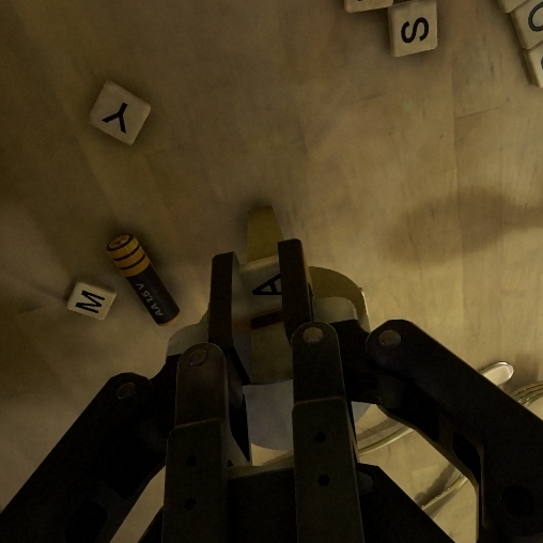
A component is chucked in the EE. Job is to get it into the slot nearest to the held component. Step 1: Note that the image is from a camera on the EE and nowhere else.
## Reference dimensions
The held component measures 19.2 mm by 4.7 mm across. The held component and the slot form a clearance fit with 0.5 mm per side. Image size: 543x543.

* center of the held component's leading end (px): (273, 305)
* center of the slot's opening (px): (277, 317)
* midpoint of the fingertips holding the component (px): (262, 267)
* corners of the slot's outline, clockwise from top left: (249, 319), (304, 304), (306, 314), (250, 330)
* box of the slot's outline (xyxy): [249, 304, 306, 330]
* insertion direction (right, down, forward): [0.22, 0.78, 0.59]
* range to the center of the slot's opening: 17.9 cm
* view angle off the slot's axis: 53°
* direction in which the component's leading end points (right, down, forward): [0.17, 0.72, 0.67]
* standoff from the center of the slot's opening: 3 mm
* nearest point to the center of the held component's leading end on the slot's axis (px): (275, 310)
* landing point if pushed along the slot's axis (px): (275, 312)
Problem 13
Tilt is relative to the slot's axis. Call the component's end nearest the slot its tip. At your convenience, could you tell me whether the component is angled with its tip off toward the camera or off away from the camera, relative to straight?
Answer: Away
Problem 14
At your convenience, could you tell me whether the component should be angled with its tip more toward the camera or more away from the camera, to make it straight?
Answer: Toward
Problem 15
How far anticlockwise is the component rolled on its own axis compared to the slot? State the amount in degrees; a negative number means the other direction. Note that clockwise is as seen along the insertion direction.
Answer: 1
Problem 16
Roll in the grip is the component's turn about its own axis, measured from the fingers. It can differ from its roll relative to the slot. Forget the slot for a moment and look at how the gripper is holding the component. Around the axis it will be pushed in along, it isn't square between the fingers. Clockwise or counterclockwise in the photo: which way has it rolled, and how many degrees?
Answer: counterclockwise, 6 degrees
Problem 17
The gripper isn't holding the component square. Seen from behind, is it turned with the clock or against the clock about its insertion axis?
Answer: It's turned against the clock.
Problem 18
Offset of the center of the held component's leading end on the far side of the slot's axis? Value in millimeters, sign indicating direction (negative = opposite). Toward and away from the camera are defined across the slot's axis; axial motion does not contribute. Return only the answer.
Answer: 3
